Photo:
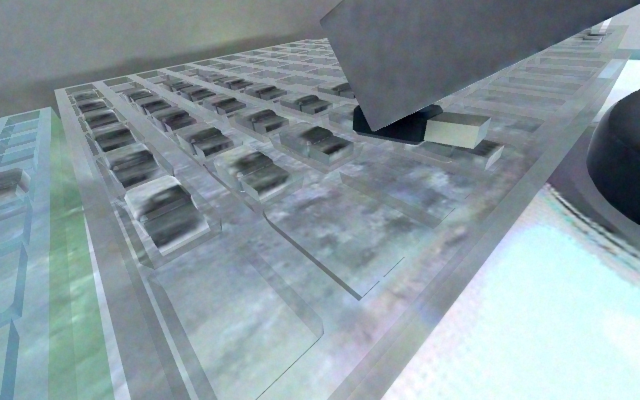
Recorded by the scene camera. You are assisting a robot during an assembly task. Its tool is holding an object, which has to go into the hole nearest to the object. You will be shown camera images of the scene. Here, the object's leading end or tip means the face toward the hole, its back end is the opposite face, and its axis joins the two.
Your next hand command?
Swing the object's back end 9.7° toward the viewer, pivoting on its leading end. Turn it 9.4° clockwise, as seen from its back end. Shift the object 2 mm to the left and 2 mm away from the viewer. Then push it straight in.
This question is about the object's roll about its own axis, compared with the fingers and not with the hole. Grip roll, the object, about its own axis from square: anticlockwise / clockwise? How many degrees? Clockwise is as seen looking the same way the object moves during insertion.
clockwise, 17.7°
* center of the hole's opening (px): [401, 175]
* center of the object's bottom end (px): [413, 137]
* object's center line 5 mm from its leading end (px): [416, 116]
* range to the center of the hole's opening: 7.9 cm
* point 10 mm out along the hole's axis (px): [405, 143]
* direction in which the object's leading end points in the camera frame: [0.00, 0.88, 0.48]
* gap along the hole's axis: 13 mm
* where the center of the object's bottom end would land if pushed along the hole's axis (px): [407, 180]
